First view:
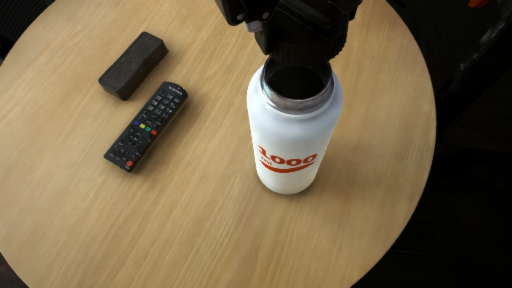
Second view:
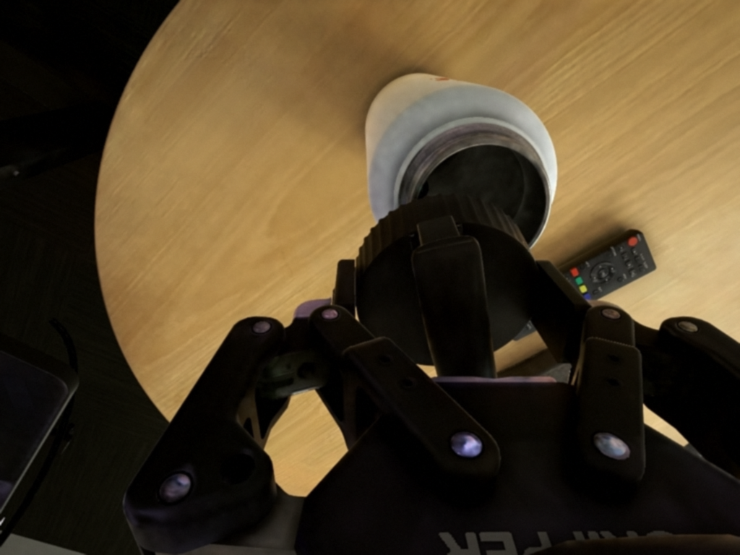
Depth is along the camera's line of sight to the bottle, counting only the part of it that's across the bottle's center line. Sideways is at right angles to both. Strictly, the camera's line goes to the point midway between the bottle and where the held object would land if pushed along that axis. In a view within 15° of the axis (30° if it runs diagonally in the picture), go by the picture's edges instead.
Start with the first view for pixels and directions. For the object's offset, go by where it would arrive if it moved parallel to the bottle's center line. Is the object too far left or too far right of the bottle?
right

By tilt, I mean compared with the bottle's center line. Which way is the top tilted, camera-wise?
Away from the camera.

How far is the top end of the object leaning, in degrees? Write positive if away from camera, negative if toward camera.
+8°

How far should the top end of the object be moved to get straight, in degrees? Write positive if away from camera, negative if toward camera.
-8°

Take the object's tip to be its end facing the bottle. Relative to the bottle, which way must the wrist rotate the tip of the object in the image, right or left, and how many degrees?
Left, 5 degrees

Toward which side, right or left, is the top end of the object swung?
left

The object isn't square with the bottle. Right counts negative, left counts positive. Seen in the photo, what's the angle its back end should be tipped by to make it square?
-5°

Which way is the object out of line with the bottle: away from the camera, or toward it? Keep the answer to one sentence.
It is out of line away from the camera.

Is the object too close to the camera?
No.

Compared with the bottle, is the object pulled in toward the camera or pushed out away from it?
Pushed out
